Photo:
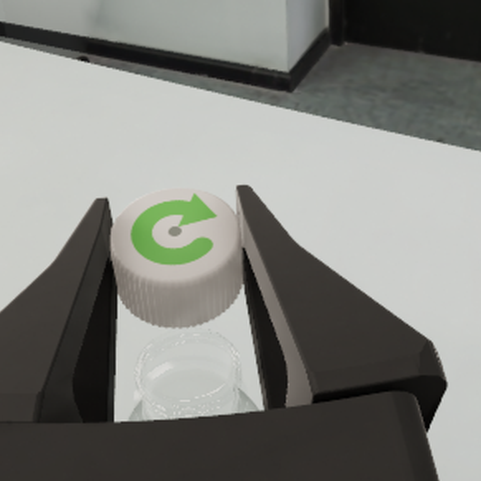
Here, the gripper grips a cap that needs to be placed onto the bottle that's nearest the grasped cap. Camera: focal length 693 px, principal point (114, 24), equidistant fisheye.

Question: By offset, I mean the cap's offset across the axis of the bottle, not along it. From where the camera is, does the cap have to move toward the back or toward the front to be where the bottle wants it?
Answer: front
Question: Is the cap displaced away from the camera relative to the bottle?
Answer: Yes
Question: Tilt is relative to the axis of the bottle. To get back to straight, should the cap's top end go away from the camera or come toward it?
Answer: Away
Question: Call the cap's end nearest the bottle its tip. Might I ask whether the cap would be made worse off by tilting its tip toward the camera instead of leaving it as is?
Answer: No
